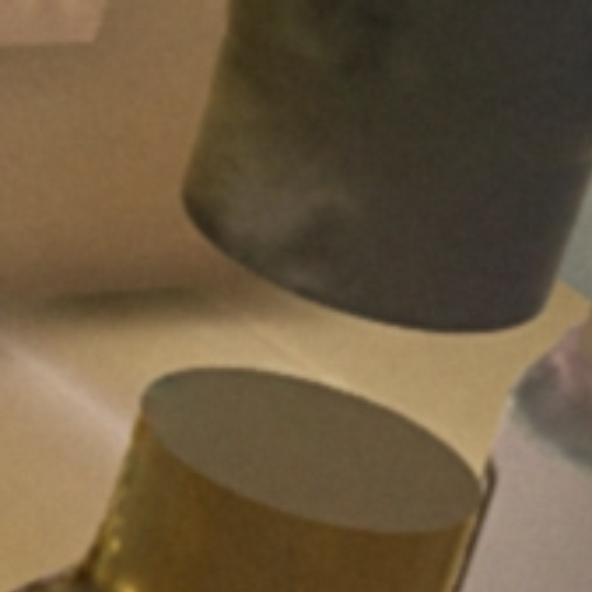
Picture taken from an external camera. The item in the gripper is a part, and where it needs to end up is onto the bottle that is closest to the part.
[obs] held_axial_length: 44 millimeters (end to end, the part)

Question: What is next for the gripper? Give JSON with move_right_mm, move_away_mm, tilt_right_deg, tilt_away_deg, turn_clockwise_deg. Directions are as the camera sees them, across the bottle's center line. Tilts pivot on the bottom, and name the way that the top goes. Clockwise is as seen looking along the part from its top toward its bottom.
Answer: {"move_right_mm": 0.9, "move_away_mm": -2.9, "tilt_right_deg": 0, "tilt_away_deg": 2, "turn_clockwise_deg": 0}

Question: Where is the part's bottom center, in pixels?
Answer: (364, 245)

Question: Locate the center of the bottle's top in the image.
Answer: (312, 449)

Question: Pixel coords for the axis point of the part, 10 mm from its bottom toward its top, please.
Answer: (405, 116)

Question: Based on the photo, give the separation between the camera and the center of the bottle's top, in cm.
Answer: 55.5 cm

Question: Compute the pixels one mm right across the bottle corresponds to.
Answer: 14.4

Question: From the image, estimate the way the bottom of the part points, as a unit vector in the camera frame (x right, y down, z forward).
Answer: [-0.29, 0.86, 0.43]

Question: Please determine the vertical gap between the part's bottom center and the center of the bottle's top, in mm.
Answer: 14.5 mm

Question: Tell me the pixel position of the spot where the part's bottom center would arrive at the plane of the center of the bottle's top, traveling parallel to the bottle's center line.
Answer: (305, 430)

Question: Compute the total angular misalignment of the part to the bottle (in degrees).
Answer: 2°
